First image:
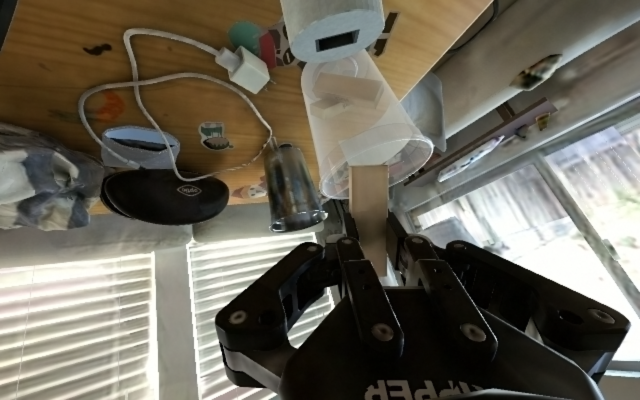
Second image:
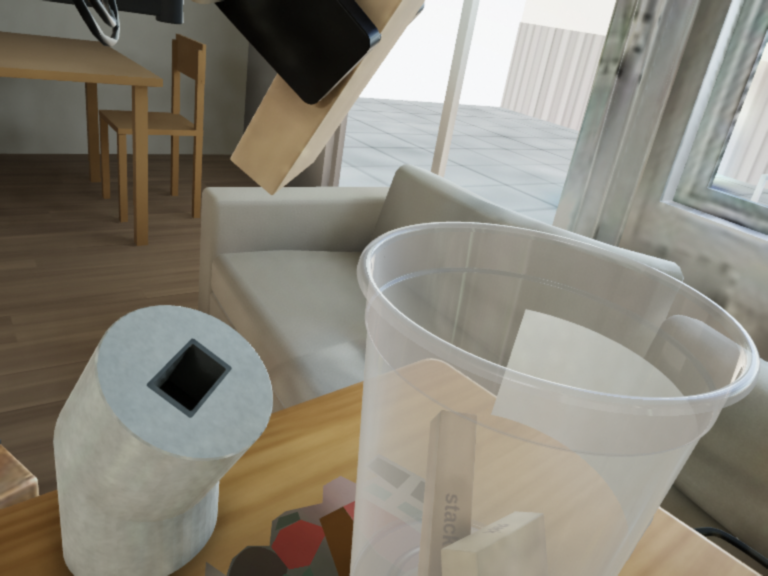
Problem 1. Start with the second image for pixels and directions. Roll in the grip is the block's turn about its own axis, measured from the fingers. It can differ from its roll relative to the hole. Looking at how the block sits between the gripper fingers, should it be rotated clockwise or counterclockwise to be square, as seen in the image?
Counterclockwise
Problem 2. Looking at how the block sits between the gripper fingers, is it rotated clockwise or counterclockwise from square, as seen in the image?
Clockwise
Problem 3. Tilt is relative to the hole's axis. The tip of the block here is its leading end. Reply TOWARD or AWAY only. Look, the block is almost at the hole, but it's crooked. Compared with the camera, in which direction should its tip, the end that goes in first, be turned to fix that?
TOWARD
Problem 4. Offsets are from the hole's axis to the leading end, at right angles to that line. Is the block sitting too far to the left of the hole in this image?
Yes
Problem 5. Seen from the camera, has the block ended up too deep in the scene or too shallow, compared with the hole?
Too deep
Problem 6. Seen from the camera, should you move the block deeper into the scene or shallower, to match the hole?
Shallower
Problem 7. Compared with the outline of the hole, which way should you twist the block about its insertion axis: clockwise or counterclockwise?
Twist it counterclockwise.
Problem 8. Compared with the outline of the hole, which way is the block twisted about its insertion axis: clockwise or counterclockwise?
It's twisted clockwise.
